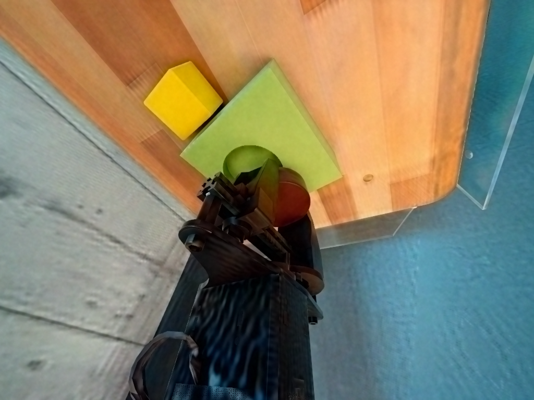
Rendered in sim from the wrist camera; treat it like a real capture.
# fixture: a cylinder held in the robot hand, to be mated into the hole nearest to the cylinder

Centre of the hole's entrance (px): x=253, y=173
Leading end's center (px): x=277, y=191
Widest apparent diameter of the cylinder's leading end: 57 px
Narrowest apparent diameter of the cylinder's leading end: 45 px
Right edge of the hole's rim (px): x=283, y=178
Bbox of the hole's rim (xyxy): [223, 145, 283, 196]
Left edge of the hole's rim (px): x=222, y=168
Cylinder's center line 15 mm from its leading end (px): x=279, y=205
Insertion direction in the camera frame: [0.09, -0.68, 0.72]
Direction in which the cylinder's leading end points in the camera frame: [-0.05, -0.65, 0.76]
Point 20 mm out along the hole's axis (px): x=248, y=192
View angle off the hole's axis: 37 degrees
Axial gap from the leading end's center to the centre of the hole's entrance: 3 mm
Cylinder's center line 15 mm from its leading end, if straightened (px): x=275, y=206
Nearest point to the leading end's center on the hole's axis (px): x=252, y=175
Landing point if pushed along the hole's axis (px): x=277, y=188
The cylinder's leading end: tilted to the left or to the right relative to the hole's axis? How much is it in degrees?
Left, 8 degrees
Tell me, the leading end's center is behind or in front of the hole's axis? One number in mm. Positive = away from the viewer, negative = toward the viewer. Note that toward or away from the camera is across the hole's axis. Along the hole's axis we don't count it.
10
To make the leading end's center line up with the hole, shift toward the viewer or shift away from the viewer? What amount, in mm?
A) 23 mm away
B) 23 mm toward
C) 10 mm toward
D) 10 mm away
C
